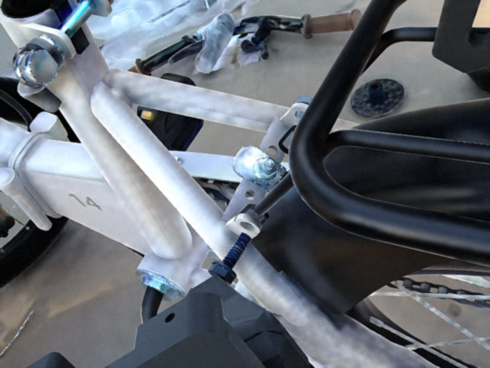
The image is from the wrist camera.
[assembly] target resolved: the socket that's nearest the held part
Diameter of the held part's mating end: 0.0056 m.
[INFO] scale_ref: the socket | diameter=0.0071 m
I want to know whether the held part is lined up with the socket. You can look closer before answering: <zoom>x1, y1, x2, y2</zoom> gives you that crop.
<zoom>190, 210, 290, 310</zoom>
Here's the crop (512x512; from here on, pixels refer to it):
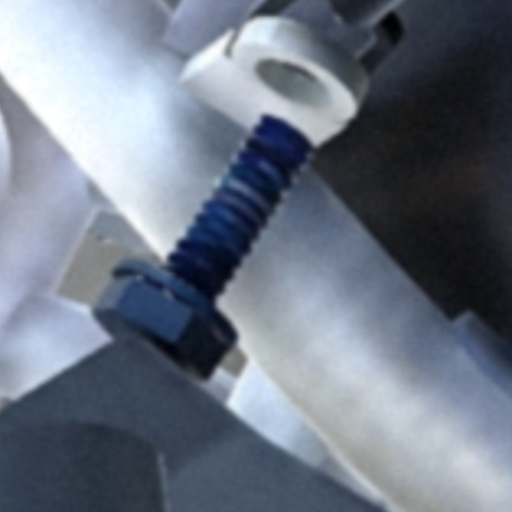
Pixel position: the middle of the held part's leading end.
[287, 134]
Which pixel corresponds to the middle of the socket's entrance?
[293, 83]
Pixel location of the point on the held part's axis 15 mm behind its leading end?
[192, 279]
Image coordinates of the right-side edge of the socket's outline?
[330, 102]
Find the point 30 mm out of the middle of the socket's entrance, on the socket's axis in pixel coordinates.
[141, 388]
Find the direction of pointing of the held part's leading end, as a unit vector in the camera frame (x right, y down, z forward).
[0.53, -0.75, 0.40]
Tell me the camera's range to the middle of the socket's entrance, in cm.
22.0 cm
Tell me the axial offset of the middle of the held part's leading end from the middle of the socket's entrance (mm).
5
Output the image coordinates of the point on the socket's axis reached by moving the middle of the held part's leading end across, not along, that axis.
[268, 133]
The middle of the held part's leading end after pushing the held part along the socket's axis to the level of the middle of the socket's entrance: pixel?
[312, 84]
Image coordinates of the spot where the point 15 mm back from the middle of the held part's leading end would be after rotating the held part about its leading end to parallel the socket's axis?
[212, 286]
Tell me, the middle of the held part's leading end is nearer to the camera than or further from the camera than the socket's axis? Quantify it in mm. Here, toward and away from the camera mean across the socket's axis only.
2 mm nearer
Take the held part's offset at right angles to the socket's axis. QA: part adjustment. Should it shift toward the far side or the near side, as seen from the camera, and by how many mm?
Far side, 2 mm
